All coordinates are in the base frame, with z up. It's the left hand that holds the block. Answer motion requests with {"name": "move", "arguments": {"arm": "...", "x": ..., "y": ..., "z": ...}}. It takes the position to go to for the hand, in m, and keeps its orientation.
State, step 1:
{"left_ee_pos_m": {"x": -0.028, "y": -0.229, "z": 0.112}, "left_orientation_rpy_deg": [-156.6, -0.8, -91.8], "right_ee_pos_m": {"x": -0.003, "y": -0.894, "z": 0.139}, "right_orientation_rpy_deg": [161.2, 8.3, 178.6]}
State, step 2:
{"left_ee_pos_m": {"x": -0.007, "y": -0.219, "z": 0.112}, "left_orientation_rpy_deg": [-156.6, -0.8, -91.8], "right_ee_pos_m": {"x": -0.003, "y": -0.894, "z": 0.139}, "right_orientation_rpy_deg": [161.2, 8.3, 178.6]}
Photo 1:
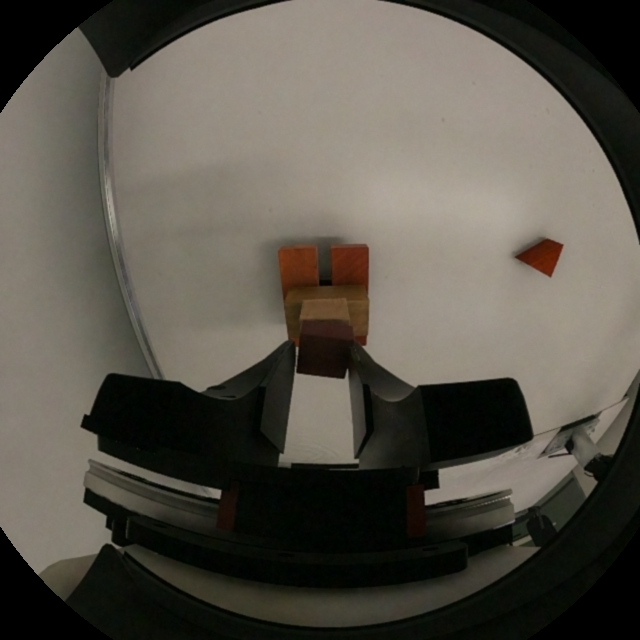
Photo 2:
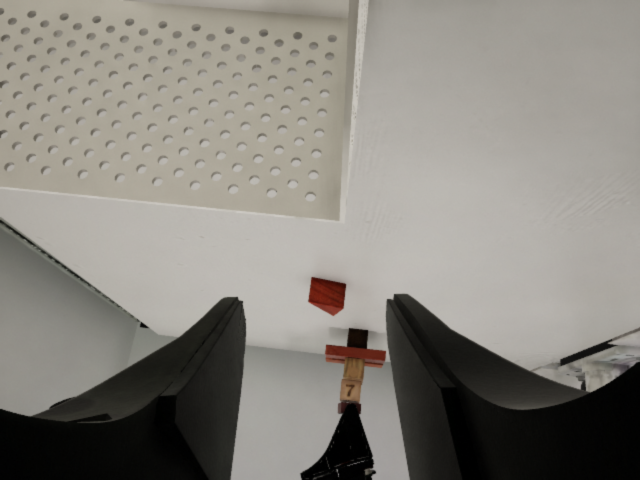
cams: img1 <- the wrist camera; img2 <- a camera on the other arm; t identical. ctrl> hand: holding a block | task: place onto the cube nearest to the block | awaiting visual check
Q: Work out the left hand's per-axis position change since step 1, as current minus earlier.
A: {"x": 0.021, "y": 0.010, "z": 0.000}
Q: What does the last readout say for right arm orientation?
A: [161.2, 8.3, 178.6]
